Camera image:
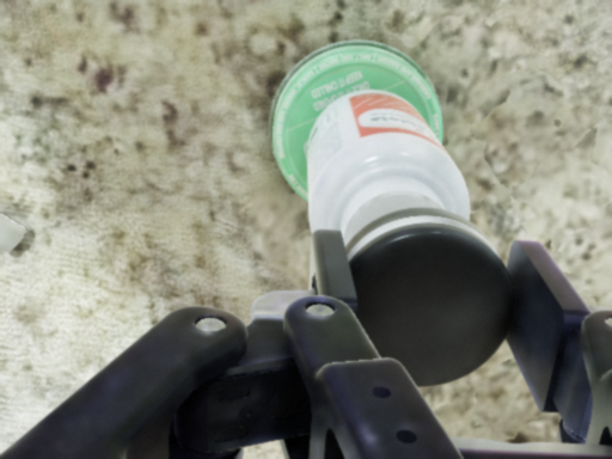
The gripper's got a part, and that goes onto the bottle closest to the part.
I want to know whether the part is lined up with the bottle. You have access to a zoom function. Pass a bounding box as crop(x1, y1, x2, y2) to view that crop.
crop(250, 120, 540, 410)
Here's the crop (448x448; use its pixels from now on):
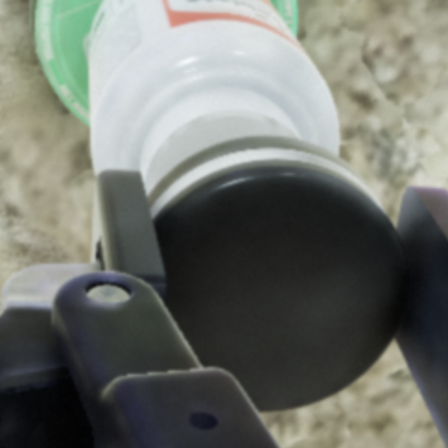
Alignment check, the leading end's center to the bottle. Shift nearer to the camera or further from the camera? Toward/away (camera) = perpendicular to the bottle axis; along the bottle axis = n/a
further
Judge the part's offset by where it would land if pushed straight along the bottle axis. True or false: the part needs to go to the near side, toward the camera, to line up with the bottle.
False
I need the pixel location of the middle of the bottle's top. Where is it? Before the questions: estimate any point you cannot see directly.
(230, 192)
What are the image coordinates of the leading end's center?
(256, 254)
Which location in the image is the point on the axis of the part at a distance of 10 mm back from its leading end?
(266, 285)
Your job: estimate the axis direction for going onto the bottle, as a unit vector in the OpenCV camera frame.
[-0.01, -0.36, 0.93]
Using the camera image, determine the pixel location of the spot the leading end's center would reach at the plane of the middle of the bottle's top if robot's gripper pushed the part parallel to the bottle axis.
(229, 176)
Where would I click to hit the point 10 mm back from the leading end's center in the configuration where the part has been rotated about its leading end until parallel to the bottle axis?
(266, 284)
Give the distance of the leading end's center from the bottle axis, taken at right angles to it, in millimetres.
3 mm
